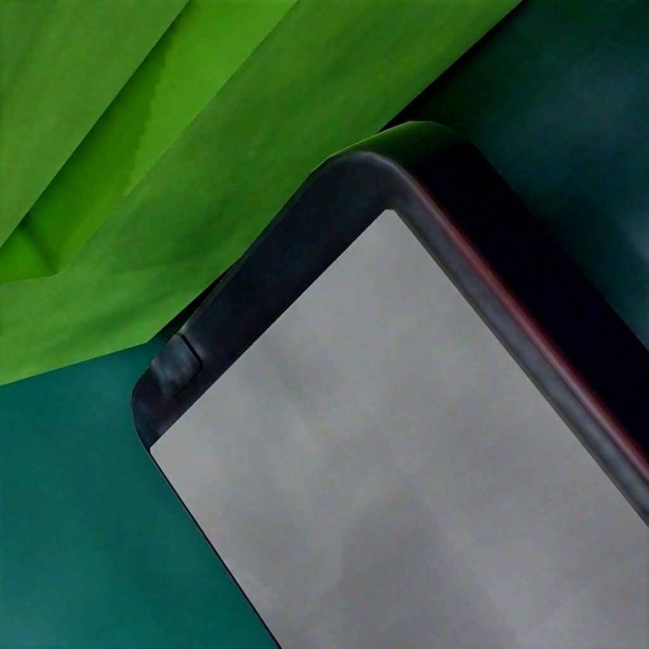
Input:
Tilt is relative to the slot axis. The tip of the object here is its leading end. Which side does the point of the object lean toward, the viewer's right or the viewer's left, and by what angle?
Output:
The viewer's left, 3.3°

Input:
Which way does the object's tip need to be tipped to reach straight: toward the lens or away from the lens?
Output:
Toward the lens, by 2.3°.

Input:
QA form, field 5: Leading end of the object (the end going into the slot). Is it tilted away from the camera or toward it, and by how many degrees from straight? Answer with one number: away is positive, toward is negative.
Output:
2.3°

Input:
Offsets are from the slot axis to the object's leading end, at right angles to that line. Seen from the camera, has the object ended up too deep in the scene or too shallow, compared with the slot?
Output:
Too deep

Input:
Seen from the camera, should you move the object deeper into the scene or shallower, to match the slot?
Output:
Shallower

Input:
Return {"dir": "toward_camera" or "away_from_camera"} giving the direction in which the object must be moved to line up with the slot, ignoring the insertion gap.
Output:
{"dir": "toward_camera"}
